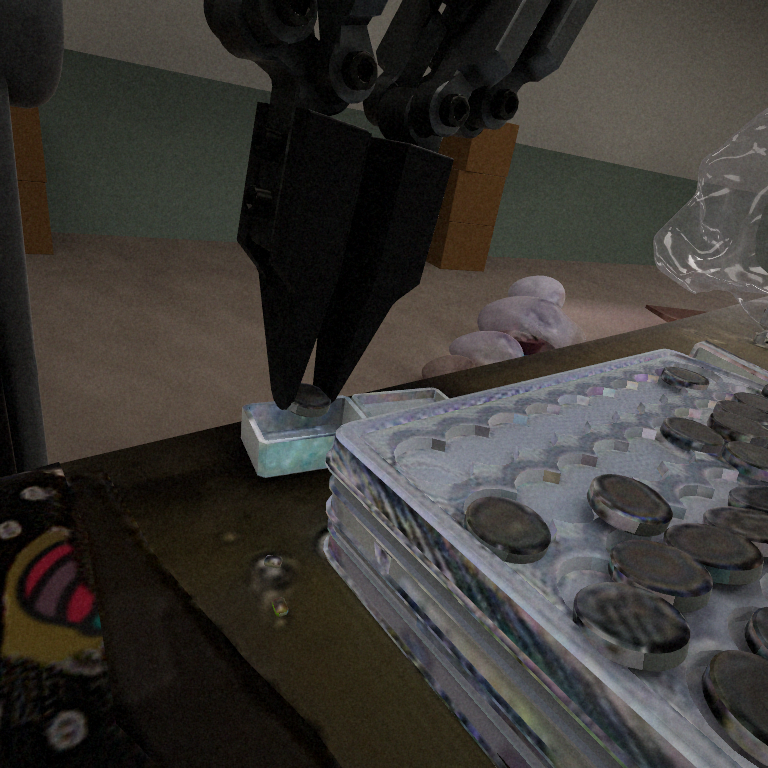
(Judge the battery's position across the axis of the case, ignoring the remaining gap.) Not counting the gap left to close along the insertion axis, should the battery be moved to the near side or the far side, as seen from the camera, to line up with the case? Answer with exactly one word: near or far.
near
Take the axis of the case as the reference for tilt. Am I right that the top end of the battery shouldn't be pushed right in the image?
Yes
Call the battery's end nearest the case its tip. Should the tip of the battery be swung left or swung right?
It should be swung right.
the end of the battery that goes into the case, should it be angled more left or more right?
right
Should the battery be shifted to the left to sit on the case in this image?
No
